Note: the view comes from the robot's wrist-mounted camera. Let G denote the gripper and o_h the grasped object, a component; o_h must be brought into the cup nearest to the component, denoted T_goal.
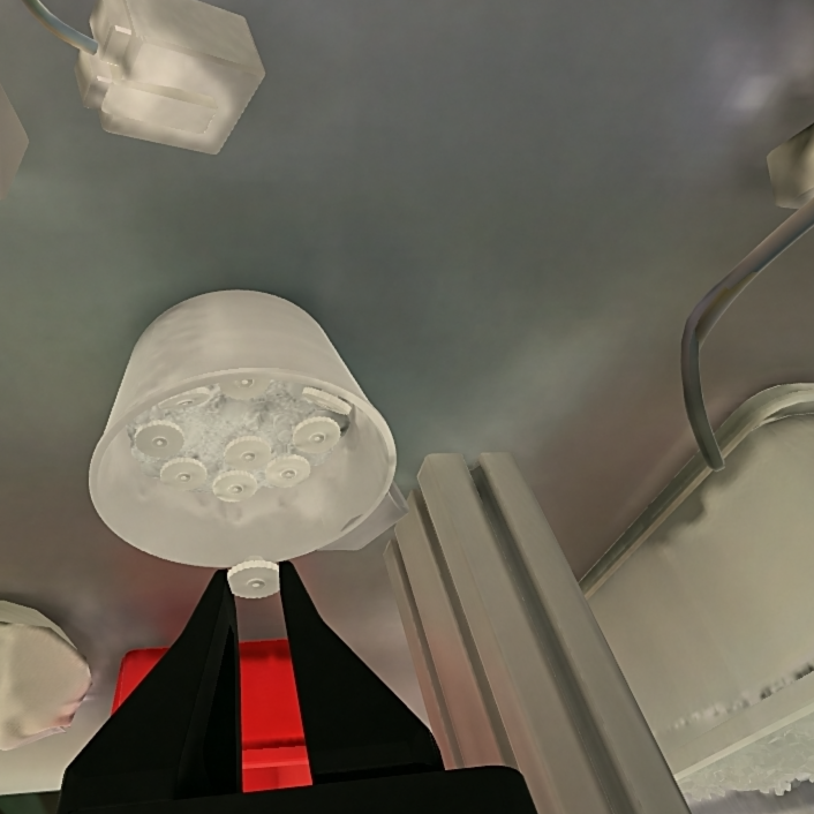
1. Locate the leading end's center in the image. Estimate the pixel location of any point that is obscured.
(253, 560)

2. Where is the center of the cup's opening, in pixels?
(245, 487)

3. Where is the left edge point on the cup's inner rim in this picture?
(101, 504)

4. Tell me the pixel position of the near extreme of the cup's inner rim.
(232, 381)

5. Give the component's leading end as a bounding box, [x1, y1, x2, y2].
[244, 555, 263, 565]

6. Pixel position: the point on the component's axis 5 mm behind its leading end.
(255, 576)

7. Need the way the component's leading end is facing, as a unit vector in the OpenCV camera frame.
[-0.06, -0.73, 0.68]

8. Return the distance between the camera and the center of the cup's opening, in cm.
19.8 cm

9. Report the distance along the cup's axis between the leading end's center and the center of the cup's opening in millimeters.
28 mm

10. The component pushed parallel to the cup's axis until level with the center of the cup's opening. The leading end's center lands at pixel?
(244, 480)

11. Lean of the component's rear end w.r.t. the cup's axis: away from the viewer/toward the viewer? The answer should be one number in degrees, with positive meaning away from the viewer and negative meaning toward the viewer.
-1

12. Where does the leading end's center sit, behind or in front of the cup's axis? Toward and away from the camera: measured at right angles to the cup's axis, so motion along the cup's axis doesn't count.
in front

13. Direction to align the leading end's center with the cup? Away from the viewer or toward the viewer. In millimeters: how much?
away, 4 mm
